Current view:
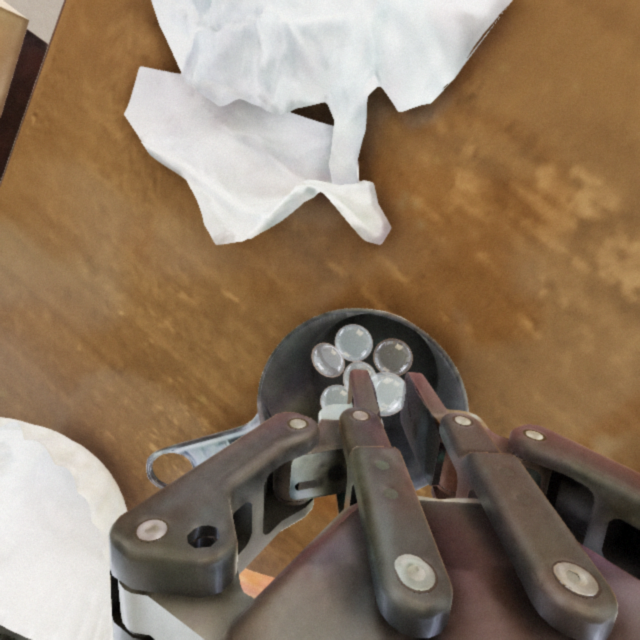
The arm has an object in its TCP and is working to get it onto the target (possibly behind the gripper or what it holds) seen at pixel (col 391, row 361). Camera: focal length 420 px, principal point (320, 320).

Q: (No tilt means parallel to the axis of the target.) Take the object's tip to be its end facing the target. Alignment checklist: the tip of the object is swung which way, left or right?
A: left
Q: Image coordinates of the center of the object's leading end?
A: (382, 389)
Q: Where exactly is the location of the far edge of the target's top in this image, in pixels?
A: (387, 372)
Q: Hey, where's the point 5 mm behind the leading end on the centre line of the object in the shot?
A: (384, 396)
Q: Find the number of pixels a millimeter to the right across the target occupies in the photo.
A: 2.1
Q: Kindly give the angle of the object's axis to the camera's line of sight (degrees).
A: 32
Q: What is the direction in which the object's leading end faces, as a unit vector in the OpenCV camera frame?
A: [0.00, -0.37, 0.93]
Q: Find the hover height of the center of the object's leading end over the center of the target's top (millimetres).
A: 32.6
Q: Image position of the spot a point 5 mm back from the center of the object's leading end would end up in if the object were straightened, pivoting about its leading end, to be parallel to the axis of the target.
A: (381, 394)
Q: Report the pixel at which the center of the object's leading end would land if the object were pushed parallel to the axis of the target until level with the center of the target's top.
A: (391, 362)
